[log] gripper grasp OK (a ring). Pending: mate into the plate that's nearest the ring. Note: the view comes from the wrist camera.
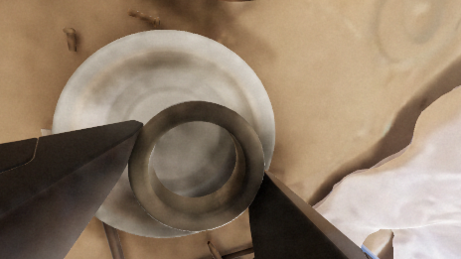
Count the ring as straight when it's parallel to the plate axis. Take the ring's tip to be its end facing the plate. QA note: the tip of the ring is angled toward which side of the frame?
Right
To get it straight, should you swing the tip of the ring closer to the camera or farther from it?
closer
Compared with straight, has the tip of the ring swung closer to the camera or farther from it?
farther
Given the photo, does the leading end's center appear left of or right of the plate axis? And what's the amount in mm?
10 mm right
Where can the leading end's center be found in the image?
(195, 158)
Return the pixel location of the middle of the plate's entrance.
(172, 150)
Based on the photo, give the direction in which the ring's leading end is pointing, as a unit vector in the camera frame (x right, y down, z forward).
[-0.06, -0.16, 0.98]
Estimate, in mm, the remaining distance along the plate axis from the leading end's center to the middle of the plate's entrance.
10 mm
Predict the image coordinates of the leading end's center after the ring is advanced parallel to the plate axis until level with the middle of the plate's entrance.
(192, 148)
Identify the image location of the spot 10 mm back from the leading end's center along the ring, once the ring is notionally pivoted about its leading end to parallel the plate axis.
(198, 169)
